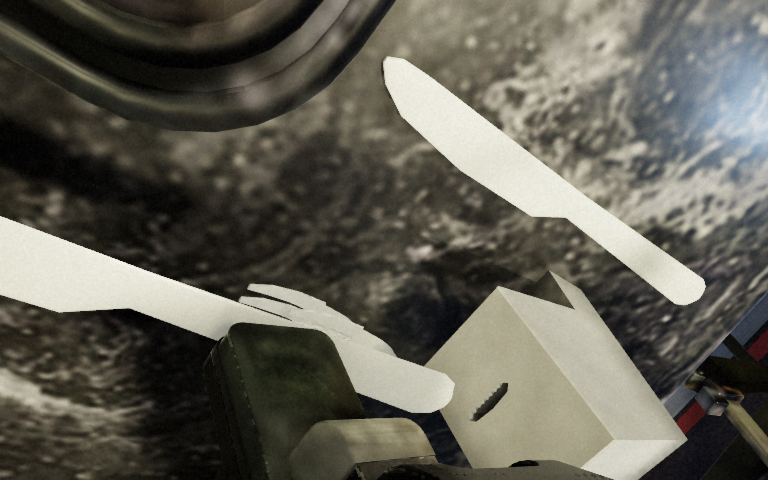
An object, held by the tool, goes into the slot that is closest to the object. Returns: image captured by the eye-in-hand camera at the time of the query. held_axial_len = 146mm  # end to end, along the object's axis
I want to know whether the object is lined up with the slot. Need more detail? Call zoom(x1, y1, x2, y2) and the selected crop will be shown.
zoom(270, 220, 530, 480)
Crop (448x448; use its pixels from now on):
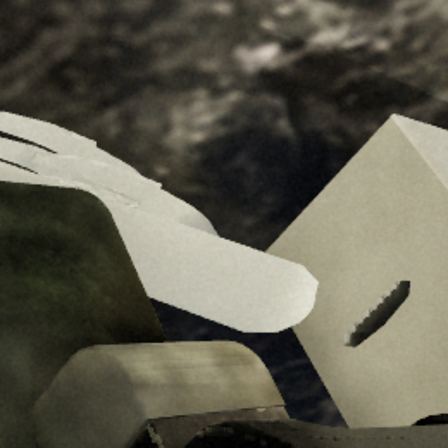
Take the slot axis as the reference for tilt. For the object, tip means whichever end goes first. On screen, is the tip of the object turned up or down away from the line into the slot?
down
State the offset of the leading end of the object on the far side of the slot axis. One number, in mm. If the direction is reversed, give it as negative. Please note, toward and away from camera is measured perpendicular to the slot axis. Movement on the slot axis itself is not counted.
-3.8
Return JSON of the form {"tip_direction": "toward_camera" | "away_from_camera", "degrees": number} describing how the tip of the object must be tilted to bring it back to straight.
{"tip_direction": "away_from_camera", "degrees": 17}
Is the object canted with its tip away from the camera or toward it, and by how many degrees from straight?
Tip toward the camera, 17°
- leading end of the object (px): (306,310)
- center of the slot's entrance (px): (377,315)
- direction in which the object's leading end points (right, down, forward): [0.85, 0.37, 0.38]
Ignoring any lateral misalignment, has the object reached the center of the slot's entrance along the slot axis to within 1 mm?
no
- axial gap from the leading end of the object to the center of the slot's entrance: 21.3 mm
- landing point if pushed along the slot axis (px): (400,317)
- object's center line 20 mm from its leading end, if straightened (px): (196,303)
